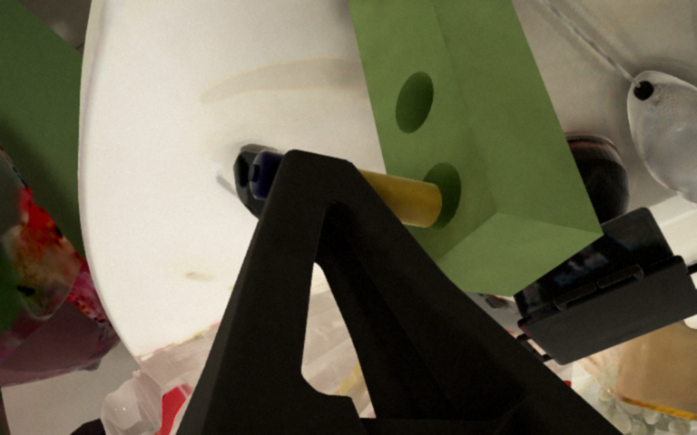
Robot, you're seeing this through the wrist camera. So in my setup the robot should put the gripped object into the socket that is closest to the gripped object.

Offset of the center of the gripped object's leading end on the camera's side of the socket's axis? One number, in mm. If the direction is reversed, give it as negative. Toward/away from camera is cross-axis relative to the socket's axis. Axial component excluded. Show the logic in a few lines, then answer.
Leading end at [431, 206], socket at [438, 196]
Gap along the axis ≈ 2.8 mm
Pushed straight in, it lands at [441, 208]
Its miss has a component of 5.2 px closer to the camera
Scale that way ≈ 2.71 px/mm
Offset = 5.2 / 2.71 = 1.9 mm
So: 1.9
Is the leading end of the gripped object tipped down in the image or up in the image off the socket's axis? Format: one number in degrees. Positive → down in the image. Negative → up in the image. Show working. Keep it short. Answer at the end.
Leading end at [431, 206]
30 mm back along its center line: [307, 182]
If it were straight, that would be at [312, 181]
The difference has a component of 2.1 px down in the image
At about 4.96 px/mm, that's 2.1 / 4.96 = 0.4 mm
Its tail end leans asin(0.4 / 30) = 1° that way, so its leading end points up in the image
So: -1
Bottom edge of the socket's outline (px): [431, 229]
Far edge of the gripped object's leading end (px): [420, 203]
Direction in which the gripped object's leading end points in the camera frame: [0.89, 0.15, 0.43]
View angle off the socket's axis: 53°
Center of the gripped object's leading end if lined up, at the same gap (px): [428, 193]
